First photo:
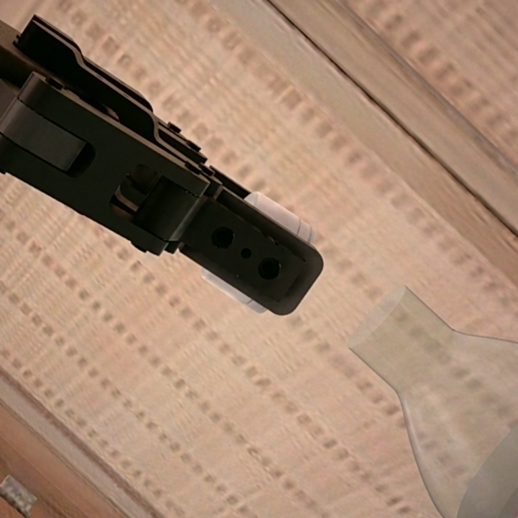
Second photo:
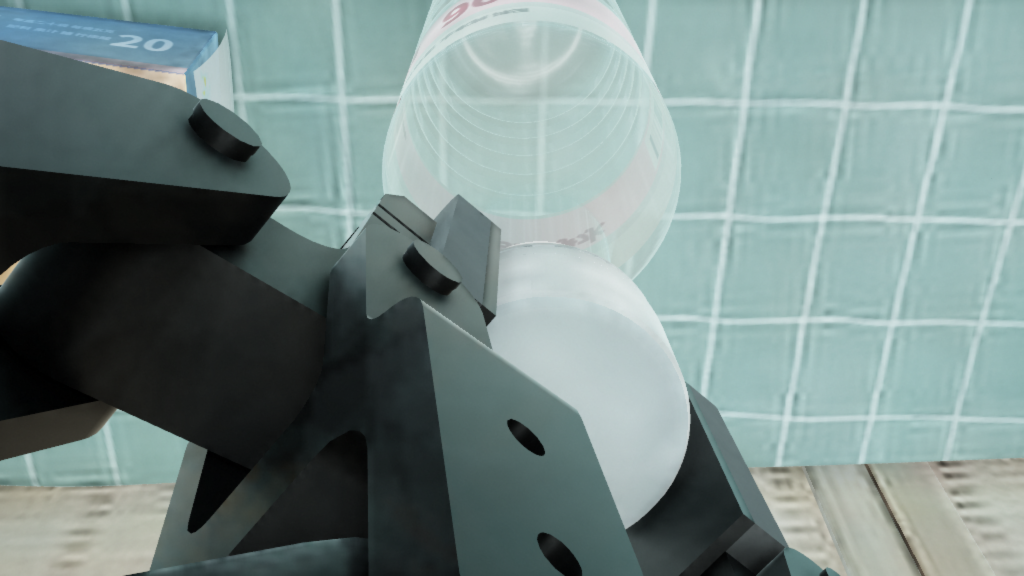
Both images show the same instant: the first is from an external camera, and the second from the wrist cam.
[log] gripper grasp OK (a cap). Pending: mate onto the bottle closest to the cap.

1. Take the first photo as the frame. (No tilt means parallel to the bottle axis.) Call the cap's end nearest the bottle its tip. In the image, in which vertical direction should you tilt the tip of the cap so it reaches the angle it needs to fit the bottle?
Down
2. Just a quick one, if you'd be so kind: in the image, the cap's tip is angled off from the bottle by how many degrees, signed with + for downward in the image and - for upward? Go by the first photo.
-9°
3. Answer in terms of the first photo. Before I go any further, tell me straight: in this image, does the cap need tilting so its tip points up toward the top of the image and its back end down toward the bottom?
No
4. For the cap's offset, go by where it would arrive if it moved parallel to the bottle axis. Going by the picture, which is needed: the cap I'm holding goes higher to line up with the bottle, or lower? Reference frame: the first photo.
higher
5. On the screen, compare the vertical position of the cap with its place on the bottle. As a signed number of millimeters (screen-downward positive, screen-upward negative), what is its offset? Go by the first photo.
+8.5 mm
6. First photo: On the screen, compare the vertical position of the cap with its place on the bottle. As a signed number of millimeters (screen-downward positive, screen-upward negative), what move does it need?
-8.5 mm
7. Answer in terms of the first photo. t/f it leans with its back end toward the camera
true
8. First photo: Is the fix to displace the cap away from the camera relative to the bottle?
Yes
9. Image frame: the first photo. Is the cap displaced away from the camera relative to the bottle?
No
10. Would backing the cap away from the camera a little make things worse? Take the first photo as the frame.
No
